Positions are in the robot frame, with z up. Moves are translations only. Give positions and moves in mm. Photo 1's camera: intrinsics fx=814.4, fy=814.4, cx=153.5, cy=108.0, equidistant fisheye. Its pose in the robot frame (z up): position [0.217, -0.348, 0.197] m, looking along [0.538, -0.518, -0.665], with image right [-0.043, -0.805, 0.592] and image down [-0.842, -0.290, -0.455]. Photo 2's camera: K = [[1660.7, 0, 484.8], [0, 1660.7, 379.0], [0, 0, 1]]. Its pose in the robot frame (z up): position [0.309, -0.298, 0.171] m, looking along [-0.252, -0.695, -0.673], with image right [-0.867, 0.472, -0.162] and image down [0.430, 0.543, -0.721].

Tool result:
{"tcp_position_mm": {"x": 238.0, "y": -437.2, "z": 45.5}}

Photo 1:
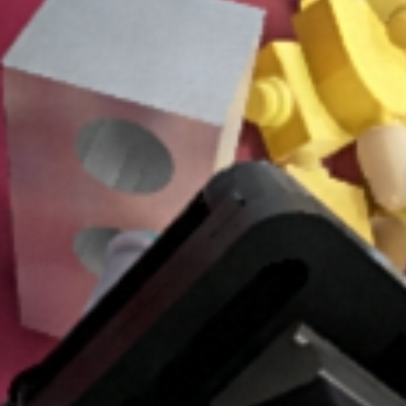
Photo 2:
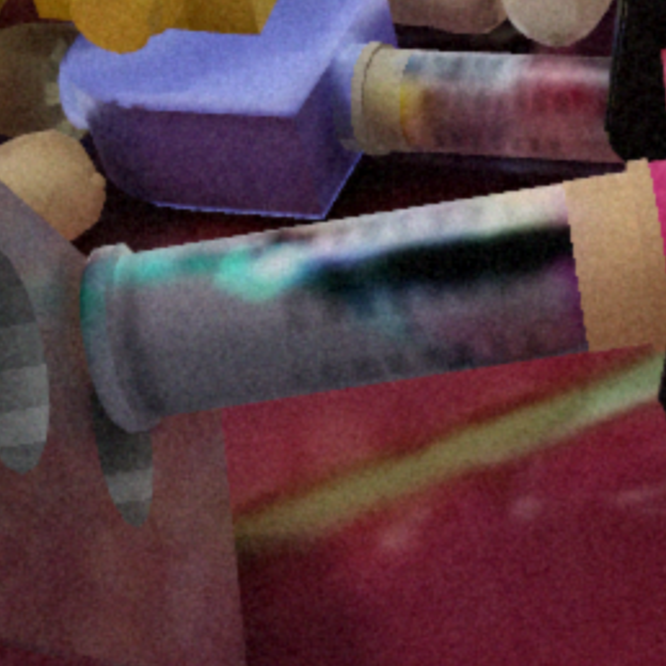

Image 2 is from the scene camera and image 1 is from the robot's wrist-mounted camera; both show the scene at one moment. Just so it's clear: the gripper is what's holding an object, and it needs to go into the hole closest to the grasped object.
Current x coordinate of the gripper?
238.0 mm
